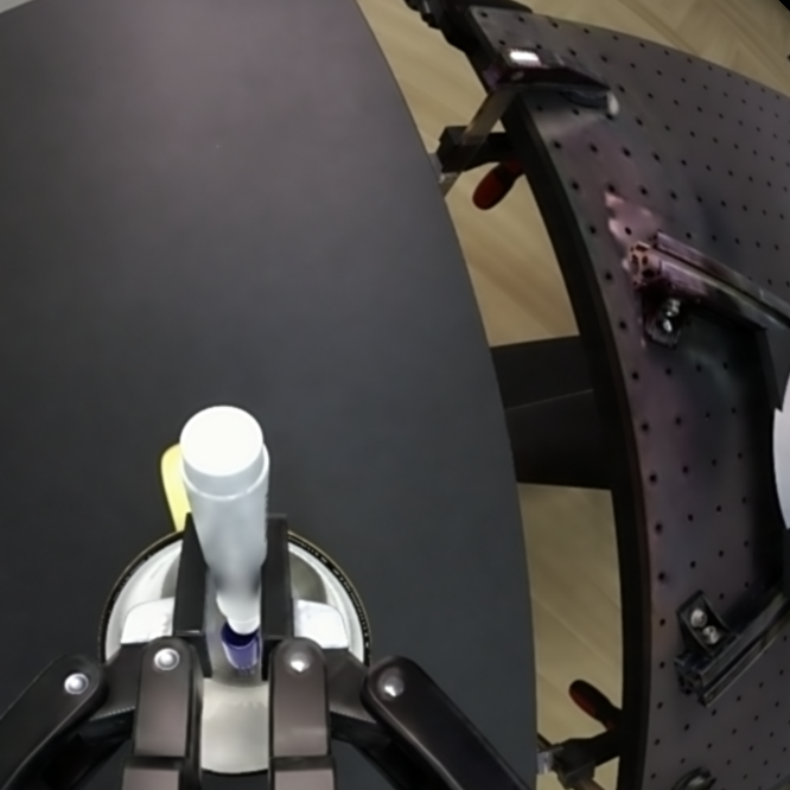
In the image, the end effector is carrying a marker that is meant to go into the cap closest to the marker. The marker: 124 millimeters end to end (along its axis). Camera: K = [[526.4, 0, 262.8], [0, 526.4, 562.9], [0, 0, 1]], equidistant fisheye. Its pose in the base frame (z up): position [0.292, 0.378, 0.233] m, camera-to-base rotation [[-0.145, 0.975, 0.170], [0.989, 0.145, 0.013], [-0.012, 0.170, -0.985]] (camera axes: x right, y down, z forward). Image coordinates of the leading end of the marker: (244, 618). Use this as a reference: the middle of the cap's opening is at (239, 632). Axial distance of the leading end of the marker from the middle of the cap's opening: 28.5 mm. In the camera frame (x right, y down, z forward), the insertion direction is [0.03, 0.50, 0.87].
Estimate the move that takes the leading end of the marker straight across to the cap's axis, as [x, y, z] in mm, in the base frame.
[-3.9, -4.5, -3.8]
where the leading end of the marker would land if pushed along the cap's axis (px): (248, 645)
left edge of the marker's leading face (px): (228, 621)
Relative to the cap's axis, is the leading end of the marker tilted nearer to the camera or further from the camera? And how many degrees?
11° further
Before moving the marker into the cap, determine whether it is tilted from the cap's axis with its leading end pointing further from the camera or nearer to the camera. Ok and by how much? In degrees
11° further
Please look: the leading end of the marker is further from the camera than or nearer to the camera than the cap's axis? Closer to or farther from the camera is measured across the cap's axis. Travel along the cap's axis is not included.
nearer
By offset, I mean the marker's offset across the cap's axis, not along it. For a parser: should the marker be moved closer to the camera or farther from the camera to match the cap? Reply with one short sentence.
It should be moved farther from the camera.
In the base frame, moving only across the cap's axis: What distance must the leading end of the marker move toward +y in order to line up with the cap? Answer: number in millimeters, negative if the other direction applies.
-4
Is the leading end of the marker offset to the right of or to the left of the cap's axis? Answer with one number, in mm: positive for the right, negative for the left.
3
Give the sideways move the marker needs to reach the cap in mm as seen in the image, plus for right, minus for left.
-3 mm
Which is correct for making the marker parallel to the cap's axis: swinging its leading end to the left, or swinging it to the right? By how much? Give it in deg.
0°
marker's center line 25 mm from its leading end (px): (241, 601)
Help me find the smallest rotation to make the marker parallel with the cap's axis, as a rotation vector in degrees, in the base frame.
[3, -11, 1]
